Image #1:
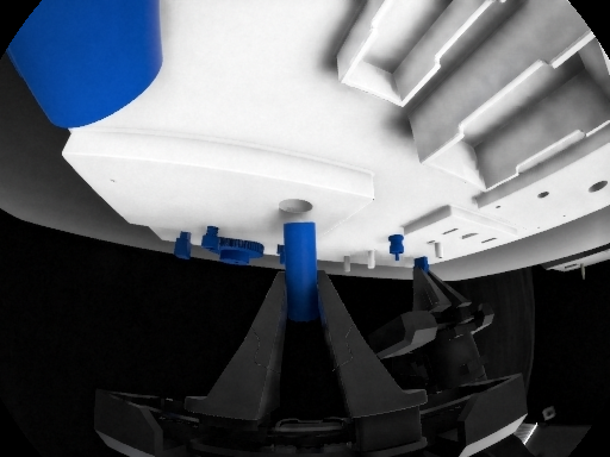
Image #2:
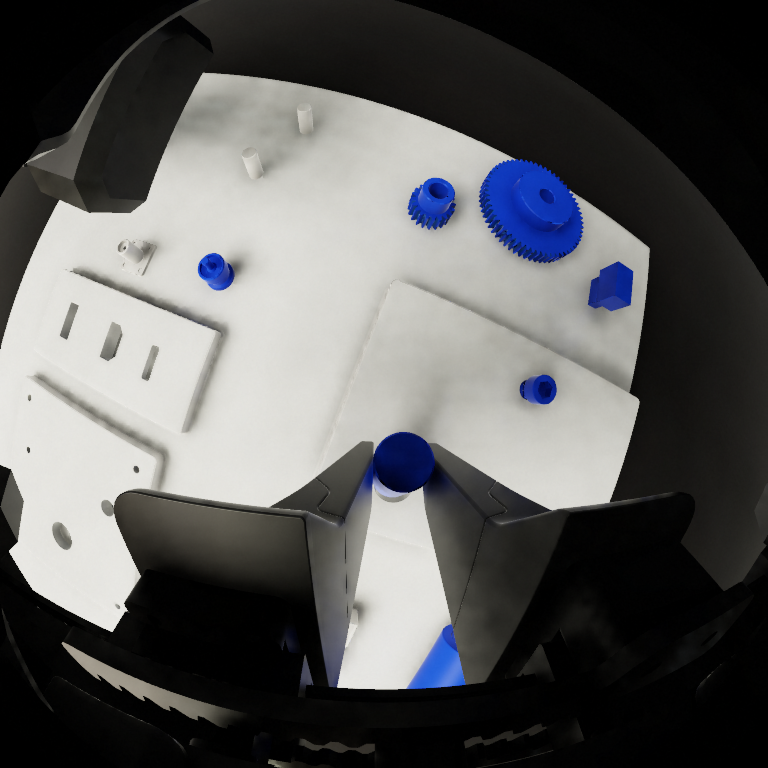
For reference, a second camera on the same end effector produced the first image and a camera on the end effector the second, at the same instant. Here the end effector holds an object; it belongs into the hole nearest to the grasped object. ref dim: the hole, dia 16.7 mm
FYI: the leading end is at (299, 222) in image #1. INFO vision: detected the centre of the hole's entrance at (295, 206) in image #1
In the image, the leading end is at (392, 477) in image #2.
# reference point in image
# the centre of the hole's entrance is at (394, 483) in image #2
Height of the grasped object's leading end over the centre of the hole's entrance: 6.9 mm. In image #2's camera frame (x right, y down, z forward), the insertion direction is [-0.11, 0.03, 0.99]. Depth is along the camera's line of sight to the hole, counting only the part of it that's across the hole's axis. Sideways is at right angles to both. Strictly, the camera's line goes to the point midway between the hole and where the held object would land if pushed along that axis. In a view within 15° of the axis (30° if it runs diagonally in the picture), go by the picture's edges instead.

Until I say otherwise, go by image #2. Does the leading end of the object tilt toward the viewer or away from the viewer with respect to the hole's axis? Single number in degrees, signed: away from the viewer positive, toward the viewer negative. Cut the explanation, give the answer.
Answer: 17.8
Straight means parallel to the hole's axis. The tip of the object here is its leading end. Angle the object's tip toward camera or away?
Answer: toward
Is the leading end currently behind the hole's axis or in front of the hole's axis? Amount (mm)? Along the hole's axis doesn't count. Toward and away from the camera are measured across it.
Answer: 5 mm in front
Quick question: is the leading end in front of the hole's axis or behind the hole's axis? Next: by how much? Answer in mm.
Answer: 5 mm in front
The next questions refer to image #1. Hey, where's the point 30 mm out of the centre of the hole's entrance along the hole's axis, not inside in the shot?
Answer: (291, 266)
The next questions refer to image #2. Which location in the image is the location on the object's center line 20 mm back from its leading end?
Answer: (396, 472)
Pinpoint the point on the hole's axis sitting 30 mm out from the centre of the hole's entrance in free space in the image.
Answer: (407, 505)
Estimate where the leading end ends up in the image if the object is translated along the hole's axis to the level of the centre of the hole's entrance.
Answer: (390, 473)
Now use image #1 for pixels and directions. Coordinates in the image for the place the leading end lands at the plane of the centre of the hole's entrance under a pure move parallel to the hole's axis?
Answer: (299, 209)
